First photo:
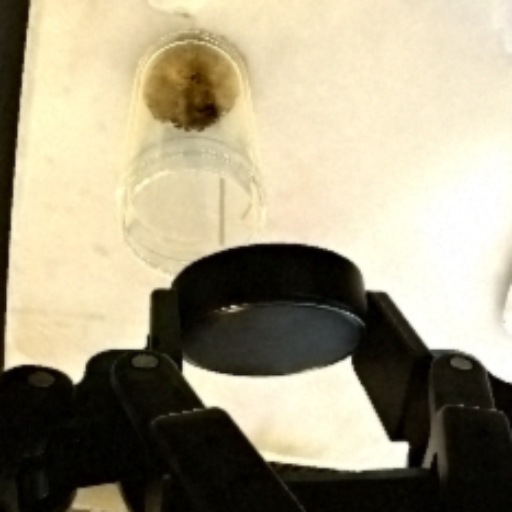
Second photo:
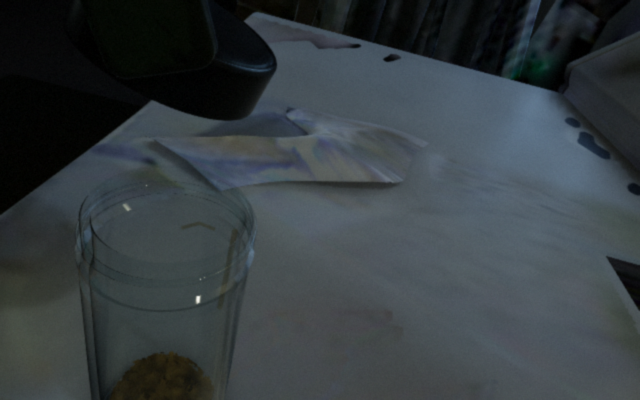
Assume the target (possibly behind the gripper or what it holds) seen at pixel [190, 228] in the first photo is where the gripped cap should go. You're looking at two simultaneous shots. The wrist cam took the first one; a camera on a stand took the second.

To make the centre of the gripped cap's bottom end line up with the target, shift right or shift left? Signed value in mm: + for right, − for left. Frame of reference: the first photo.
-20.6
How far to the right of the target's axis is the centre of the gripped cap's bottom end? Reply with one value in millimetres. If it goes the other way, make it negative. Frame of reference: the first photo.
20.6
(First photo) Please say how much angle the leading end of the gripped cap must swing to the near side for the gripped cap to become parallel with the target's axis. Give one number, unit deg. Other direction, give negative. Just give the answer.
-20
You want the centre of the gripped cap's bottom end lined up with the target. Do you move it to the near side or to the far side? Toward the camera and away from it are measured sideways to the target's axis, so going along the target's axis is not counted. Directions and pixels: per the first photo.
Far side
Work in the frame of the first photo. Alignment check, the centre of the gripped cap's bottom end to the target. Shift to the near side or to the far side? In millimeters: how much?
3.2 mm to the far side
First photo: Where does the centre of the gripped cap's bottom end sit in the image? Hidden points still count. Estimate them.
x=267, y=292
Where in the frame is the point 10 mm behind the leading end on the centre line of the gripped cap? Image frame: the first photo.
x=269, y=328
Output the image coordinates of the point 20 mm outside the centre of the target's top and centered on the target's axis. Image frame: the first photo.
x=189, y=272
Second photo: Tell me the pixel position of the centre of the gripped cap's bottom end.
x=168, y=62
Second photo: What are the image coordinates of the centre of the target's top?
x=171, y=208
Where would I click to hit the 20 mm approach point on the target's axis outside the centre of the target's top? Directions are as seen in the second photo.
x=173, y=144
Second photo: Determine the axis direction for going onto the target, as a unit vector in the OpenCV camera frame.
[-0.21, 0.79, 0.57]
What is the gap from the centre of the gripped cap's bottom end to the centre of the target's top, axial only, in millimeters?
32.4
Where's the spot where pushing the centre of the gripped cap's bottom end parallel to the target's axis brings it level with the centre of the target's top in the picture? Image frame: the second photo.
x=166, y=165
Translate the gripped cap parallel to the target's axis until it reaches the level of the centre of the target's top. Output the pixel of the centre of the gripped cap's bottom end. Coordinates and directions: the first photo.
x=260, y=217
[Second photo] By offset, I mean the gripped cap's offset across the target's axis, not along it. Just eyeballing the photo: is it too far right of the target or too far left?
It's too far left.
